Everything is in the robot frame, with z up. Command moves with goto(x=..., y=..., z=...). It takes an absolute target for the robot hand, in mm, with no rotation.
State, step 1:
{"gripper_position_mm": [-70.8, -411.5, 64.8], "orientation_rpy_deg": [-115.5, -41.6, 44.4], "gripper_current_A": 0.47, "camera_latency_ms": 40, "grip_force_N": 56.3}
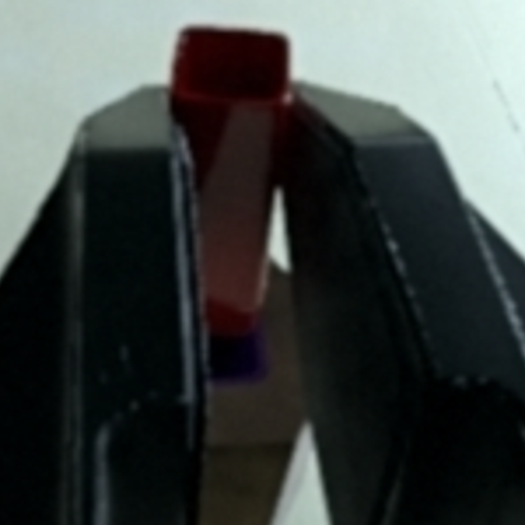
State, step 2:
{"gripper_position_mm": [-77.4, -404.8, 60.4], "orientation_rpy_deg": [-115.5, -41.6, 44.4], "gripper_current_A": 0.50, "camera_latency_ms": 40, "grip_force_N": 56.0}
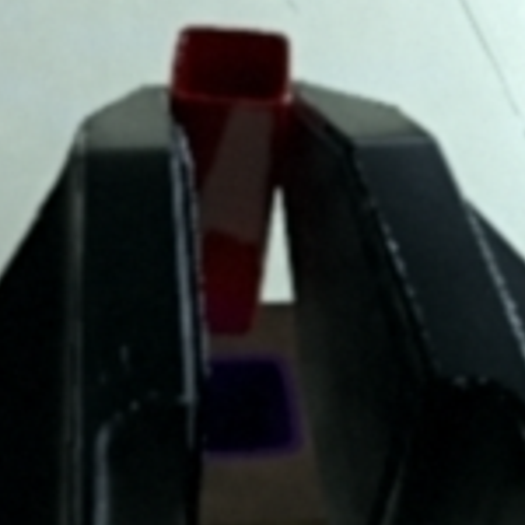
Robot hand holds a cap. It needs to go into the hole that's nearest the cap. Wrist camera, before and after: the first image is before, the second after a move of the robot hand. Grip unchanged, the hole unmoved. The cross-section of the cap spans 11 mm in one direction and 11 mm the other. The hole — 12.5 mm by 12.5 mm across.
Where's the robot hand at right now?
[-77.4, -404.8, 60.4]

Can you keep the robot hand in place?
goto(x=-77.4, y=-404.8, z=60.4)
